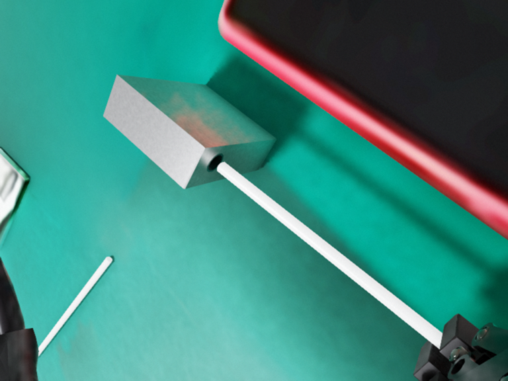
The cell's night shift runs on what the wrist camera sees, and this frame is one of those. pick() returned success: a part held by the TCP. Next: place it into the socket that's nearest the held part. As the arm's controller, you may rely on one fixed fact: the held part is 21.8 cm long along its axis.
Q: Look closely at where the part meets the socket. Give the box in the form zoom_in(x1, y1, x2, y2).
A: zoom_in(200, 110, 300, 210)
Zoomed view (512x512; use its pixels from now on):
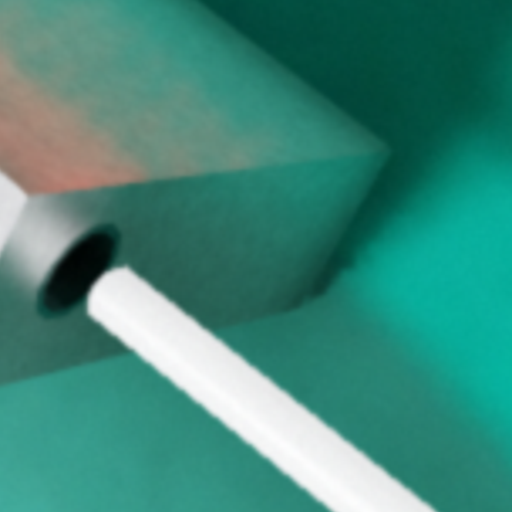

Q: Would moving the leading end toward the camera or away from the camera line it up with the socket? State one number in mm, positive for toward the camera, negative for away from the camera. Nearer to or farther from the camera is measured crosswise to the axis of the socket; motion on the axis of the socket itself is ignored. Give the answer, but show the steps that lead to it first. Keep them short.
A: Leading end at (103, 287), socket at (78, 272)
Gap along the axis ≈ 1.3 mm
Pushed straight in, it lands at (91, 277)
Its miss has a component of 13.6 px away from the camera
Scale that way ≈ 5.46 px/mm
Offset = 13.6 / 5.46 = 2.5 mm
Answer: 2.5

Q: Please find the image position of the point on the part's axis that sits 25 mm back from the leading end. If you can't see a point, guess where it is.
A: (346, 481)

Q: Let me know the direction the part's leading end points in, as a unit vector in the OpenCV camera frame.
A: [-0.75, -0.59, 0.29]

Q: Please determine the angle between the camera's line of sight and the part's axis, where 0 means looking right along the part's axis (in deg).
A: 67 deg

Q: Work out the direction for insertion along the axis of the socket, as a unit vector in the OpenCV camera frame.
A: [-0.73, -0.61, 0.31]

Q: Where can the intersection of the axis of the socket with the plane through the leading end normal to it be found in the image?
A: (90, 281)
